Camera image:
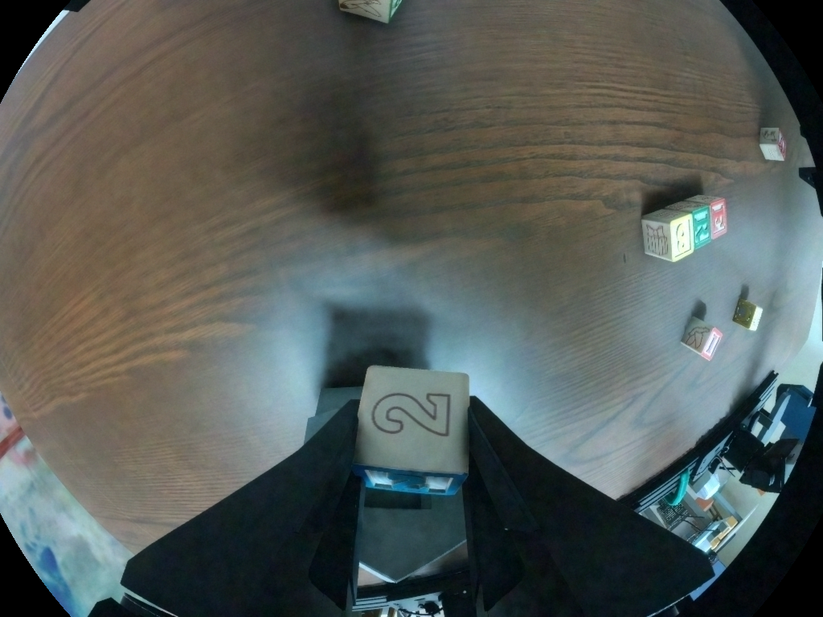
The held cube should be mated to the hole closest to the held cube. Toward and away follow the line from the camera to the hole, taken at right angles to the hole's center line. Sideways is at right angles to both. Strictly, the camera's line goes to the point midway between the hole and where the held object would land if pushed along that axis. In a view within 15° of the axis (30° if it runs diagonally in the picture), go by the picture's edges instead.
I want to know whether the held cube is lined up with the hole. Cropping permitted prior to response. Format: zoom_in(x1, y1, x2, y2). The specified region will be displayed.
zoom_in(320, 420, 500, 600)
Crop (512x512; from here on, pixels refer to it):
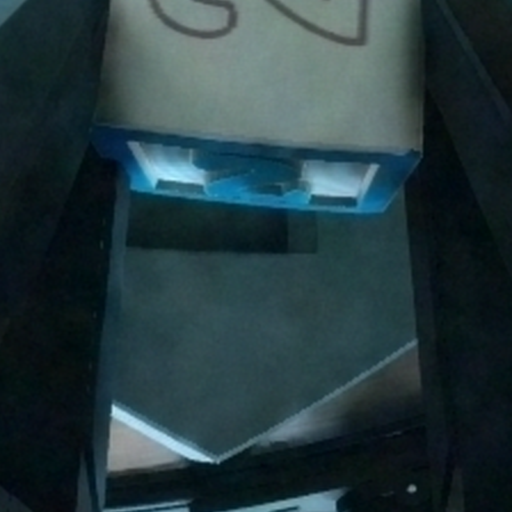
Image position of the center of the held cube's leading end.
(264,87)
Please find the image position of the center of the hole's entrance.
(215,157)
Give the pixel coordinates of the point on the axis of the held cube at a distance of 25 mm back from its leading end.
(265,7)
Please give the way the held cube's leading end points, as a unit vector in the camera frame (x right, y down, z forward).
[0.00, 0.69, 0.72]
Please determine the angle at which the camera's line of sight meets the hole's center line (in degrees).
21 deg
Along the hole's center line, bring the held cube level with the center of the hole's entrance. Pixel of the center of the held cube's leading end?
(210,171)
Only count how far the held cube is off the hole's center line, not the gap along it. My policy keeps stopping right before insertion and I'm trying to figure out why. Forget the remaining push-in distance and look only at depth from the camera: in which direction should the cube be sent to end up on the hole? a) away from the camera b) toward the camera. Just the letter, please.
a
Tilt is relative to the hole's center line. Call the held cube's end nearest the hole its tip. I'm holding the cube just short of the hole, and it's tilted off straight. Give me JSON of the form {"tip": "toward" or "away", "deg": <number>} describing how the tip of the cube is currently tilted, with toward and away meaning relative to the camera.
{"tip": "away", "deg": 10}
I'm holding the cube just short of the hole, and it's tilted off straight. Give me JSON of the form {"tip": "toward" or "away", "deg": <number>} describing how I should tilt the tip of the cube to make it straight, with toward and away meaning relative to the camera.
{"tip": "toward", "deg": 10}
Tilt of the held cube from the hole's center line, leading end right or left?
Right
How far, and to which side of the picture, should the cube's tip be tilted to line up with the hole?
9° to the left
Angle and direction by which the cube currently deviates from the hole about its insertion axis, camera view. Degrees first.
7° clockwise
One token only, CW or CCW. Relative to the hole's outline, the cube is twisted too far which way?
CW
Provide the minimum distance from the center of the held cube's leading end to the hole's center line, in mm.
2.6 mm
